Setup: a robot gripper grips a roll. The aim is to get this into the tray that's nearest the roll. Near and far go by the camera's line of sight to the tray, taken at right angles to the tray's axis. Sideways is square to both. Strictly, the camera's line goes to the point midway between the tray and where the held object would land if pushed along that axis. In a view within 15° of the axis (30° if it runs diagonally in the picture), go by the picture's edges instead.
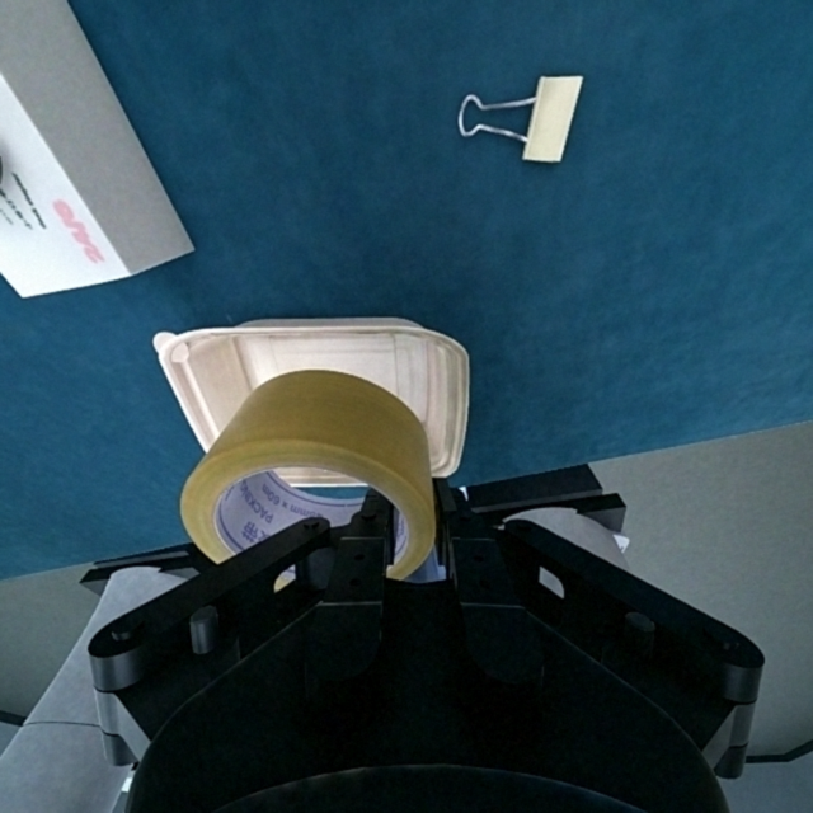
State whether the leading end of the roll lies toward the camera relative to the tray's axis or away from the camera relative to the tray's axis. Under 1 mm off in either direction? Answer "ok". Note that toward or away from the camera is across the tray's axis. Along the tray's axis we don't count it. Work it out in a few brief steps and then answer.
Leading end at [334, 451], tray at [327, 420]
Gap along the axis ≈ 45.1 mm
Pushed straight in, it lands at [347, 403]
Its miss has a component of 21.9 px toward the camera
Scale that way ≈ 1.2 px/mm
Offset = 21.9 / 1.2 = 18.2 mm
Answer: toward
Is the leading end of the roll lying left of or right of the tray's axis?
right
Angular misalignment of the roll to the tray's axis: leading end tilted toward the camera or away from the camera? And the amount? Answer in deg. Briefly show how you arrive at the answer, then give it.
If it were straight, the roll would be seen about 45° from end-on
It's seen about 44° from end-on
Its back end leans 45 - 44 = 1° toward the camera, so its leading end points away from the camera
Answer: away, 1 degree
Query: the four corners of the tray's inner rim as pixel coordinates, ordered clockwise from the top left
[153, 333], [467, 329], [452, 482], [228, 484]
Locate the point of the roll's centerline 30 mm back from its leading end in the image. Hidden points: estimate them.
[321, 496]
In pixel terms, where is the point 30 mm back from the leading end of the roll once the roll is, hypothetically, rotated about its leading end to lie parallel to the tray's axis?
[321, 497]
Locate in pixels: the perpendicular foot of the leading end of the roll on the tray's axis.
[310, 470]
